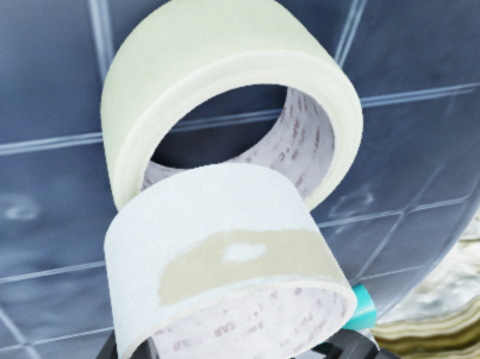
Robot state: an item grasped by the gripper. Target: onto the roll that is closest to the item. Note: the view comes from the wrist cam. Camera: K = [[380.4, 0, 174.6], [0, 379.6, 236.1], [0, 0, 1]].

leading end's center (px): [204, 237]
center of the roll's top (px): [239, 177]
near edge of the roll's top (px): [208, 66]
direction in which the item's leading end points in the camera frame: [-0.21, -0.79, 0.58]
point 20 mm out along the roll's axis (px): [256, 216]
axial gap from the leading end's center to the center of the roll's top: 5.1 mm
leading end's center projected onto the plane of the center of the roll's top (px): [201, 228]
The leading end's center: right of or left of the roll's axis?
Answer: left
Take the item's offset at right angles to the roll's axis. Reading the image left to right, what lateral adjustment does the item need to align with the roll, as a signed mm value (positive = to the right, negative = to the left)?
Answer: +21.7 mm
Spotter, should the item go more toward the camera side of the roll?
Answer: Yes
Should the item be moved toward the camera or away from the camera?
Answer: toward the camera
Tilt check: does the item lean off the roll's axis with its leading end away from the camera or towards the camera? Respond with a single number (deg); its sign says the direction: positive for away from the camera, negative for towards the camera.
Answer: -0.7
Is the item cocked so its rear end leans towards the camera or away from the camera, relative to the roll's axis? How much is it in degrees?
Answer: 0.7° away
